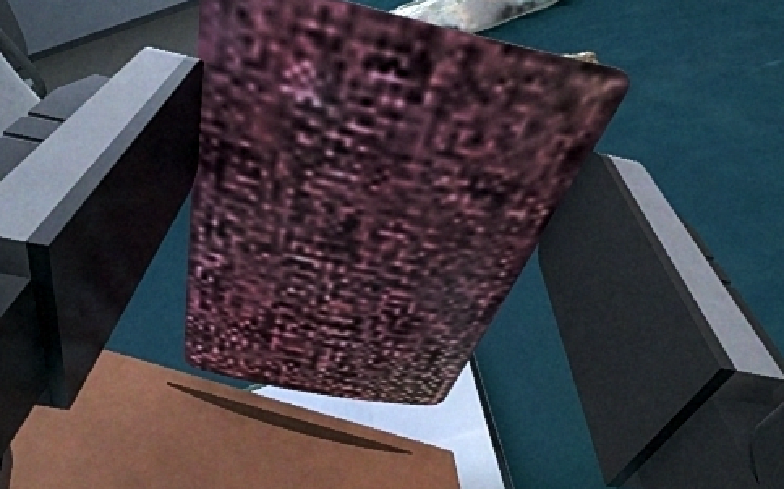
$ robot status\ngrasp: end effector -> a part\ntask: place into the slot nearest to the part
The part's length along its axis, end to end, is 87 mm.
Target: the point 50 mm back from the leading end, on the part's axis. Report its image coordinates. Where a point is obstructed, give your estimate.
(366, 230)
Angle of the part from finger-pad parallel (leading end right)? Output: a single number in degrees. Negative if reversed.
0.0
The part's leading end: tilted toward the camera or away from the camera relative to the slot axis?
away
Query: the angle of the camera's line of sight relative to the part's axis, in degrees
29.4 degrees
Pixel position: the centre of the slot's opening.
(295, 424)
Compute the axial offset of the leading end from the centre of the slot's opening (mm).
10.5 mm
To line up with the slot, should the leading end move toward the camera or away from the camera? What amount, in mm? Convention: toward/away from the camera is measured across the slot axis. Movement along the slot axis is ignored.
toward, 0.2 mm
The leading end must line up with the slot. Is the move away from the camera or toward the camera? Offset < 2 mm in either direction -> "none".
none
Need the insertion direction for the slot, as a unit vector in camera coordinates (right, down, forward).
[-0.42, 0.87, 0.24]
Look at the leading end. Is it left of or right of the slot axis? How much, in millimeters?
right, 0.5 mm
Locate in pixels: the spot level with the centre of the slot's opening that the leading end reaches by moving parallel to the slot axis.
(297, 425)
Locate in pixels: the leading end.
(315, 389)
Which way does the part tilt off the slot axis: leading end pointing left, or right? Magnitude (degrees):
right, 5.0 degrees
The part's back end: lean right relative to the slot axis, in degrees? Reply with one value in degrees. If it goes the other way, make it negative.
-5.0
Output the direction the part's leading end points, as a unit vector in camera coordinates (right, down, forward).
[-0.26, 0.79, 0.56]
